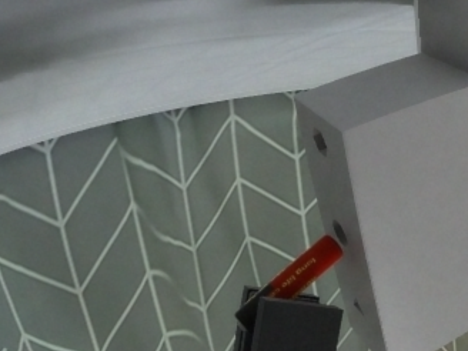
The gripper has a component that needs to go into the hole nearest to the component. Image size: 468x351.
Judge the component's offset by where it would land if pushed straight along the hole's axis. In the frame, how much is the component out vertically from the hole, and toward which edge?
2.8 mm, toward the bottom edge
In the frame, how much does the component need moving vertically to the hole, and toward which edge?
2.8 mm, toward the top edge
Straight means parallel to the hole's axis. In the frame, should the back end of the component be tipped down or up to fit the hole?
up
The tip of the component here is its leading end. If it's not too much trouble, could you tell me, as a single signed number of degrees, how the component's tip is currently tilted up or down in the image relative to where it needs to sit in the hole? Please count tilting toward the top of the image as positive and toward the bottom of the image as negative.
+13°
